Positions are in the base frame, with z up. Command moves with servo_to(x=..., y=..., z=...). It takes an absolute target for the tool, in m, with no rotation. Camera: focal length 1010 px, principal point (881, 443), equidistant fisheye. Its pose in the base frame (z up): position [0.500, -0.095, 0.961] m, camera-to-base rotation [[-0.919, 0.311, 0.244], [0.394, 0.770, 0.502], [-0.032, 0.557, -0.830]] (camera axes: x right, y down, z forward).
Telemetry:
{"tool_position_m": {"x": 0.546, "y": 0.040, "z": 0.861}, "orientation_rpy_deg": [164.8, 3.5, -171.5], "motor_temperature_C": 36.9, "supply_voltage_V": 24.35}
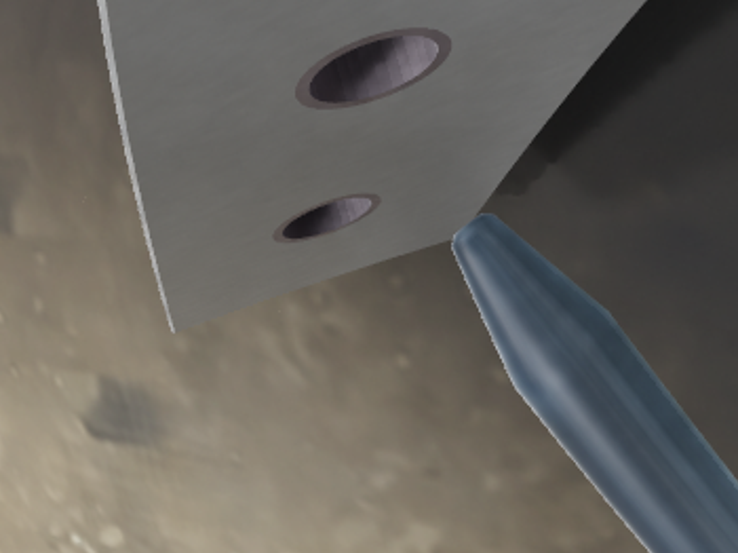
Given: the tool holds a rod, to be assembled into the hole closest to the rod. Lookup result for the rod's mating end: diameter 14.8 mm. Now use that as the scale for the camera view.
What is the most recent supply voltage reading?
24.35 V

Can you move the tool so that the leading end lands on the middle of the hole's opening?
servo_to(x=0.548, y=0.018, z=0.858)
